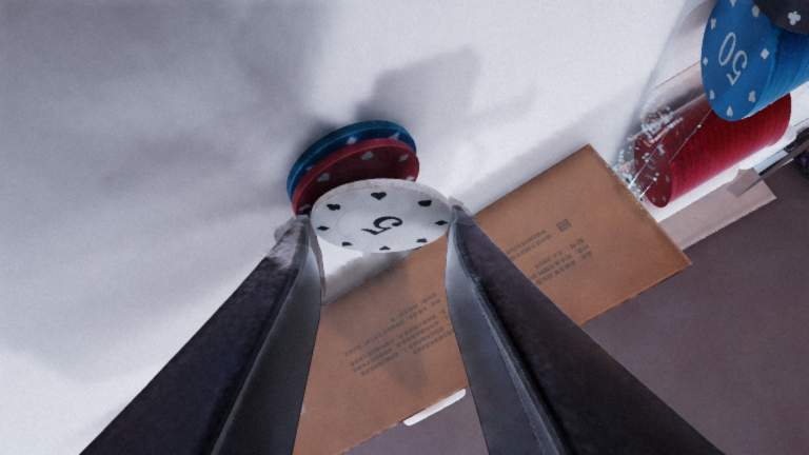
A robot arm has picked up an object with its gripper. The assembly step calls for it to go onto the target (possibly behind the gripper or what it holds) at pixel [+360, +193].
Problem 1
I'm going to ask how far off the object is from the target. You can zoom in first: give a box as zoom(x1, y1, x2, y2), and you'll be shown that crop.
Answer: zoom(220, 110, 450, 340)
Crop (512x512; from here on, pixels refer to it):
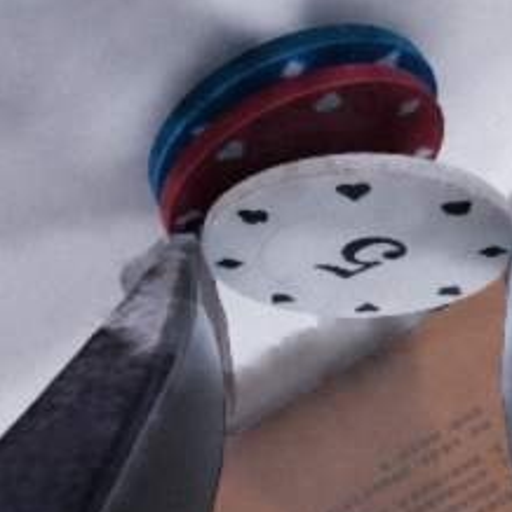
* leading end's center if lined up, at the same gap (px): [344, 246]
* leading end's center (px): [361, 237]
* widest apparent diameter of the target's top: 302 px
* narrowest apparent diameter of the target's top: 152 px
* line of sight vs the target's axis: 60.0 degrees
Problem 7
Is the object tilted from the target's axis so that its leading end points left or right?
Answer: right
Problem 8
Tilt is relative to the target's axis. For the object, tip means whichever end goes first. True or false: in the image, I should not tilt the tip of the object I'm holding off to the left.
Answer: False
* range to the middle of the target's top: 11.3 cm
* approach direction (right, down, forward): [-0.44, -0.81, 0.38]
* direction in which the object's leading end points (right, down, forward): [-0.05, -0.90, 0.44]
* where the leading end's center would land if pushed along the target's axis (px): [330, 177]
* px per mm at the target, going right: 7.7
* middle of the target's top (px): [313, 186]
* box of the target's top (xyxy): [167, 81, 446, 272]
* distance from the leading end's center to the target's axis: 3 mm
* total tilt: 23.5 degrees
